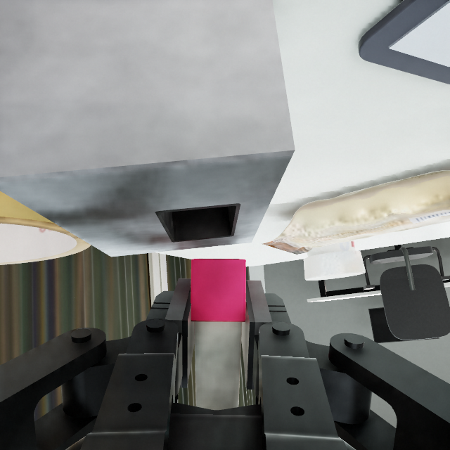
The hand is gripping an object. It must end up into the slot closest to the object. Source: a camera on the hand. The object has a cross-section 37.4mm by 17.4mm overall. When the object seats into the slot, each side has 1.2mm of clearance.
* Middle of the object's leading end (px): [219, 258]
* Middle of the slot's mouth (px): [200, 226]
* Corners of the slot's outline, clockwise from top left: [159, 213], [236, 205], [231, 235], [174, 241]
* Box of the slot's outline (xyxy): [159, 205, 236, 241]
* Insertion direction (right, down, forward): [-0.11, -0.97, 0.22]
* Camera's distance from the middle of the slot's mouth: 12.7 cm
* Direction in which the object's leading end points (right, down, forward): [0.01, -1.00, 0.08]
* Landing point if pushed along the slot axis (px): [217, 240]

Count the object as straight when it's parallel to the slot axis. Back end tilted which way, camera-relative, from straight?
Away from the camera.

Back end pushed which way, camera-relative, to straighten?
Toward the camera.

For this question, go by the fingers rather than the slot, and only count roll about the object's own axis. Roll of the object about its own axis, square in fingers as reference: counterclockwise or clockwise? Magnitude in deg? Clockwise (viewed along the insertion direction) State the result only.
Counterclockwise, 1 degree

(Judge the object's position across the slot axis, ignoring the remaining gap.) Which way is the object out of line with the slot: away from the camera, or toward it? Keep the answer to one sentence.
It is out of line away from the camera.

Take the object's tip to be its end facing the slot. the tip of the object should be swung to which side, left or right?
left

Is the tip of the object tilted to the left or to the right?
The tip is tilted to the right.
